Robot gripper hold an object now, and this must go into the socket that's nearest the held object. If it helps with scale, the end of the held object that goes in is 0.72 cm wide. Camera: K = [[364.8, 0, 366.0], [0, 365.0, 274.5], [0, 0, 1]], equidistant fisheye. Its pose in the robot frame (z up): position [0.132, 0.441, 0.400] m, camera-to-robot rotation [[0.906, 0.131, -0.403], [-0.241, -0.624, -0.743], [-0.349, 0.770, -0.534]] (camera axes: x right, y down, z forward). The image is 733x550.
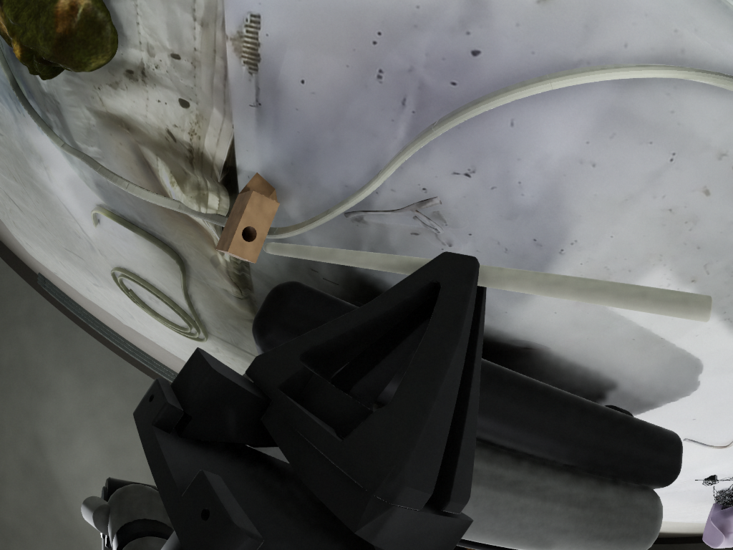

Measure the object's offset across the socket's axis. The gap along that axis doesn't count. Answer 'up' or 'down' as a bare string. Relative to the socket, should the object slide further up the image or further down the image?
up

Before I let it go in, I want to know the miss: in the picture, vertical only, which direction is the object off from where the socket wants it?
Down

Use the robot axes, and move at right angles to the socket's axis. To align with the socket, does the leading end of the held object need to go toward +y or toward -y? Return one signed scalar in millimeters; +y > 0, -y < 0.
8.3

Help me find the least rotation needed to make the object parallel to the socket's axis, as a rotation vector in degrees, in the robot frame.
[0, -5, 7]

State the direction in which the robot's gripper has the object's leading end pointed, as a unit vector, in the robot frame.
[-0.93, -0.28, -0.23]

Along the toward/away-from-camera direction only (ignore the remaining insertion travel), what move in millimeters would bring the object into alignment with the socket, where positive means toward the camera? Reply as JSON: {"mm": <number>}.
{"mm": 5.1}

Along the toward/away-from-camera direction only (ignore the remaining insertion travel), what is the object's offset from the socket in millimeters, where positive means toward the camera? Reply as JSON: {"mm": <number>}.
{"mm": -5.1}

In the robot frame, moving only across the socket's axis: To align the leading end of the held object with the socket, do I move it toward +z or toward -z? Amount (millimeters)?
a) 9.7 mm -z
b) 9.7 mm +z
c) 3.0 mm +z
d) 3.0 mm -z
d

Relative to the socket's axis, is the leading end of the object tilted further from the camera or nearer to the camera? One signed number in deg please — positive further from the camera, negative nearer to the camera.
-9

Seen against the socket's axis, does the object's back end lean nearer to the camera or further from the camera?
Further

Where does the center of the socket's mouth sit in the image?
[249, 234]

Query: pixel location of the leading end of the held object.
[266, 247]

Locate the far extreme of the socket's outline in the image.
[256, 234]

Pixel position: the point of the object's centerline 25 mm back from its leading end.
[287, 250]

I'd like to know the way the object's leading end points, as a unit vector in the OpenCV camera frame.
[-0.70, -0.12, 0.71]

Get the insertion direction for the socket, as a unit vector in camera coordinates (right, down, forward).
[-0.58, -0.11, 0.80]

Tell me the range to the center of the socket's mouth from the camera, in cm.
24.7 cm

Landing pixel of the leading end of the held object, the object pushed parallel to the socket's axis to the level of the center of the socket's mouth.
[255, 246]

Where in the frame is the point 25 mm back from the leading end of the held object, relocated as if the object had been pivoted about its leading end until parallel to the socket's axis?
[281, 249]

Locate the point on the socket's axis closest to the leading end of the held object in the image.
[259, 234]
